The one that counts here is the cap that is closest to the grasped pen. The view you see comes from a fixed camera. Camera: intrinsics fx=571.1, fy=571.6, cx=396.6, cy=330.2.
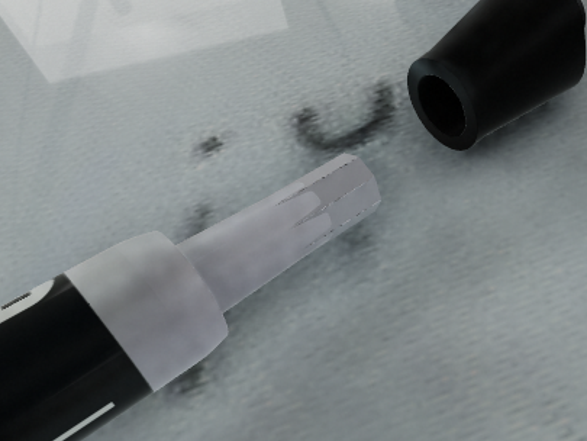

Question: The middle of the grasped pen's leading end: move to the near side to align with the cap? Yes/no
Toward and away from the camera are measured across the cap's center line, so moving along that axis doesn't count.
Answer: no
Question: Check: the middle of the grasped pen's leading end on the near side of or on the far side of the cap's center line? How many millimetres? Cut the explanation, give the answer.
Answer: near side, 2.5 mm
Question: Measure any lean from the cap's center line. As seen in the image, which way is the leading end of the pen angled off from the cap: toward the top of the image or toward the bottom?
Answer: bottom
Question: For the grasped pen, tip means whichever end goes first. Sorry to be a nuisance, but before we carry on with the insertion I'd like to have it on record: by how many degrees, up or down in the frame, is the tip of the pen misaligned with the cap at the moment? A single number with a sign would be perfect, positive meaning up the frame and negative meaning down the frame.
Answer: -5°
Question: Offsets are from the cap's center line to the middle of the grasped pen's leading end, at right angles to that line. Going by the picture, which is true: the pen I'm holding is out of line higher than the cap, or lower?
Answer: lower
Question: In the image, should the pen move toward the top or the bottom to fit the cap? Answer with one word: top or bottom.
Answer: top
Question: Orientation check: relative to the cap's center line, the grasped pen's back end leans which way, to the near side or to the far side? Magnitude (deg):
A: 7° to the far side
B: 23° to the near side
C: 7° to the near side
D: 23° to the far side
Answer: C
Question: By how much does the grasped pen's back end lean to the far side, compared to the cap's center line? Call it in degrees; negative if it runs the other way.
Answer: -7
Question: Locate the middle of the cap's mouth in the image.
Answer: (440, 107)
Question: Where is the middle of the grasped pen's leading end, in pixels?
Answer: (359, 182)
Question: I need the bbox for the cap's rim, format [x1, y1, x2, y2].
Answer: [418, 75, 464, 136]
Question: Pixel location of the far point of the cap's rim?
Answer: (427, 117)
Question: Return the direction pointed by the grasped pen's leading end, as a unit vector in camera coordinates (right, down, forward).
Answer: [0.72, -0.56, 0.40]
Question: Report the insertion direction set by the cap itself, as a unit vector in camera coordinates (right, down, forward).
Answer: [0.73, -0.64, 0.26]
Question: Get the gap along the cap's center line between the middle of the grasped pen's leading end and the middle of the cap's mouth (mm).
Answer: 19.2 mm
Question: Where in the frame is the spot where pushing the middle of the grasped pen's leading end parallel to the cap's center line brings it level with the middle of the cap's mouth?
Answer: (454, 110)
